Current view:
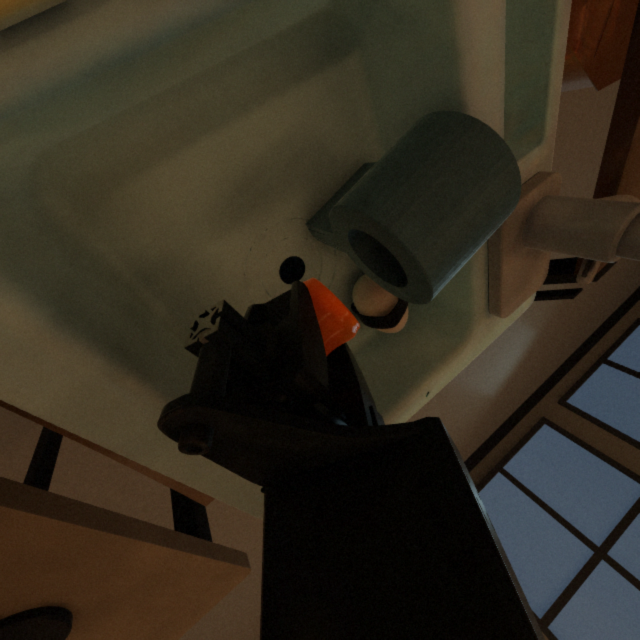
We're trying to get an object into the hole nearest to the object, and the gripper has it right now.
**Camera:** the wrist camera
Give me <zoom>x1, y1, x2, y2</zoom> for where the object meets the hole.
<zoom>280, 180, 470, 370</zoom>
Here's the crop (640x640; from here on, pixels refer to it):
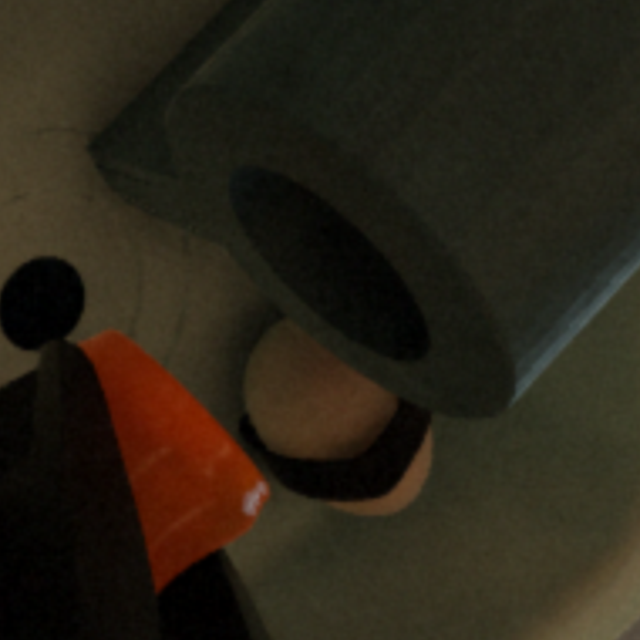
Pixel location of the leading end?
(194, 406)
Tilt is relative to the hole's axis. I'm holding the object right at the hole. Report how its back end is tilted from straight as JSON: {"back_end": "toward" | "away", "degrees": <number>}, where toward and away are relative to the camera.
{"back_end": "away", "degrees": 3}
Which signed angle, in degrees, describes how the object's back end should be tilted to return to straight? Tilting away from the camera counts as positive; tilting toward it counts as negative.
-3°
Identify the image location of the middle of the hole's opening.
(325, 269)
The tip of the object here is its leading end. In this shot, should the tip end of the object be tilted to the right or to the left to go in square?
It should be tilted to the left.
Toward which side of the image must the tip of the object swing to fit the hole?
Left
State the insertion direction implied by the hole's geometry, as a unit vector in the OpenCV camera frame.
[0.68, -0.73, 0.05]
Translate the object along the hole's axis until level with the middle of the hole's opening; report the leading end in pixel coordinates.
(327, 265)
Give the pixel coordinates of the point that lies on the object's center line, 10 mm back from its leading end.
(139, 461)
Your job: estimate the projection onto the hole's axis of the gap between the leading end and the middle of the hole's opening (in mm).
25.2 mm
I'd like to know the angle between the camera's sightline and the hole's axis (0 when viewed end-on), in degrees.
71°
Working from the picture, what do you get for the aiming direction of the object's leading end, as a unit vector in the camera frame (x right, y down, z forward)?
[0.71, -0.70, 0.00]
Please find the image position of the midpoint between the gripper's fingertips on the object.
(84, 485)
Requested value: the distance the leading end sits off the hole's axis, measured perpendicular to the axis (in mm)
1.5 mm
